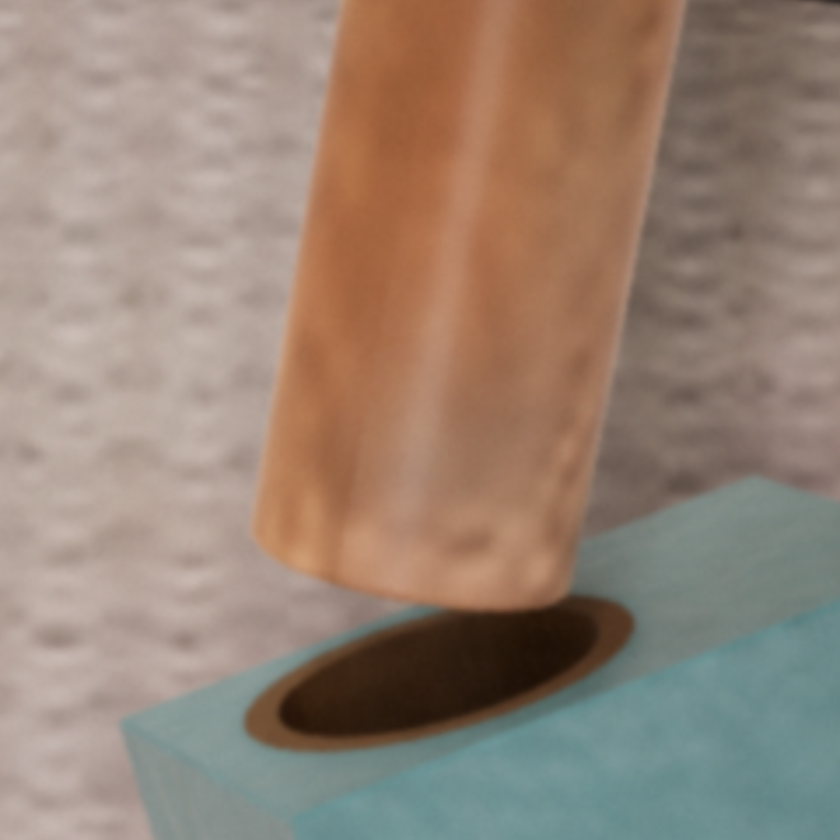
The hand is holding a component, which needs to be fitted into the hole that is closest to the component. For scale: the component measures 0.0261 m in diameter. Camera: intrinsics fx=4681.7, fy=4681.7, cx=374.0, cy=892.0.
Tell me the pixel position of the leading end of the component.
(409,565)
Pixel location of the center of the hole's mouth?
(438,671)
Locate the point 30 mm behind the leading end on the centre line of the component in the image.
(476,197)
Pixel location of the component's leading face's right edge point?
(569,590)
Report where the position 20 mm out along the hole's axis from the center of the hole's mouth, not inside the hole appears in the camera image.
(373,438)
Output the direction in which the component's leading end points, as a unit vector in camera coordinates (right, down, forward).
[-0.17, 0.94, 0.30]
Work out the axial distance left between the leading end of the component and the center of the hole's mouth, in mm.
9.1 mm
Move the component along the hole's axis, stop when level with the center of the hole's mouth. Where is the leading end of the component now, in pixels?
(437,669)
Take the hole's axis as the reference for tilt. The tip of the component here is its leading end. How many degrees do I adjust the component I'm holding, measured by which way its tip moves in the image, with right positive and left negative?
25°
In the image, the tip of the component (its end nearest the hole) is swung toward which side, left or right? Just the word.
left
